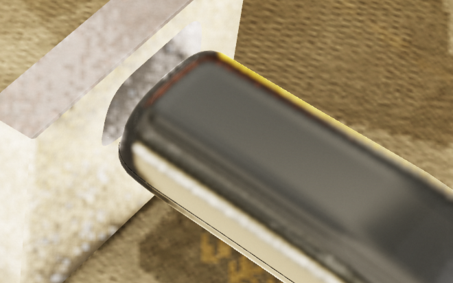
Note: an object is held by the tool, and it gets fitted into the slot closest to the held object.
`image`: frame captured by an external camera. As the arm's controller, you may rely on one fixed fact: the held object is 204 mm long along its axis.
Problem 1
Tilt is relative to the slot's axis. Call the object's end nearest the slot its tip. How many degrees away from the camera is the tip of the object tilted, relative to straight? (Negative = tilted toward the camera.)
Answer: -3°
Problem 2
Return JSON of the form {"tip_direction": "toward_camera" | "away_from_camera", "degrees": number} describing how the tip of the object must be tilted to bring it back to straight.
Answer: {"tip_direction": "away_from_camera", "degrees": 3}
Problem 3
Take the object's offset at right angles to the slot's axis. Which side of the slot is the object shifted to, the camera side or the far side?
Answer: The camera side, 7.0 mm.
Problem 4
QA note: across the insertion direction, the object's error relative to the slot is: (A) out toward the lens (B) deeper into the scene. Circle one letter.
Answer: A
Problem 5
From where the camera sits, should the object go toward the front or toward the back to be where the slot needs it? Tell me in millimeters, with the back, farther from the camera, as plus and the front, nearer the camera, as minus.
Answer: +7.0 mm
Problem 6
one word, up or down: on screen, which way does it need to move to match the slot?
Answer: up
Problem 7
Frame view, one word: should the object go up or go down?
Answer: up
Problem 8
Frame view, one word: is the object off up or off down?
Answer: down
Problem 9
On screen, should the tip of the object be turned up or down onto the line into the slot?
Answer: down
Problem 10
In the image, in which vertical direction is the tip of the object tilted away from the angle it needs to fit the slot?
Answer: Up
